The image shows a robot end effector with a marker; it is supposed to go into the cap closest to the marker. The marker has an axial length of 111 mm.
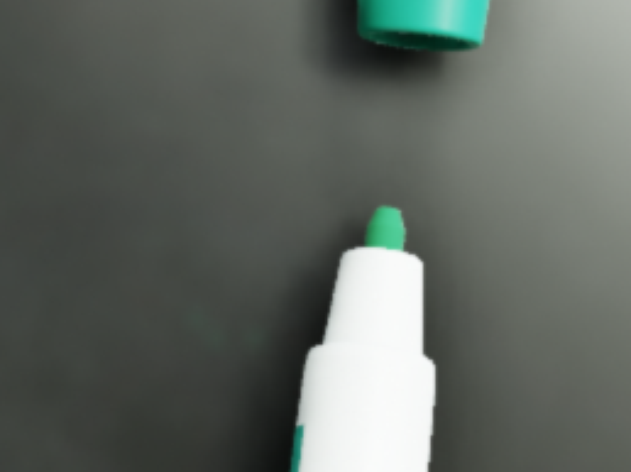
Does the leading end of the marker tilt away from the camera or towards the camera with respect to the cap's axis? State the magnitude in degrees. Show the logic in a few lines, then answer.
If it were straight, the marker would be seen about 88° from end-on
It's seen about 72° from end-on
Its back end leans 88 - 72 = 16° towards the camera, so its leading end points away from the camera
Answer: away, 16 degrees
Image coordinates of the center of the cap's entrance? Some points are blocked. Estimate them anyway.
(419,41)
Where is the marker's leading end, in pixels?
(388,209)
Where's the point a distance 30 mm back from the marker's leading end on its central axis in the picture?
(364,425)
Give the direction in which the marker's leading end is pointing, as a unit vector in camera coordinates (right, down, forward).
[0.12, -0.97, 0.21]
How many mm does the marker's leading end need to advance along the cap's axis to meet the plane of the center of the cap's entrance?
22.6 mm
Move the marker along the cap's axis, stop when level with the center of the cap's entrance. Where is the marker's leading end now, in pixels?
(407,43)
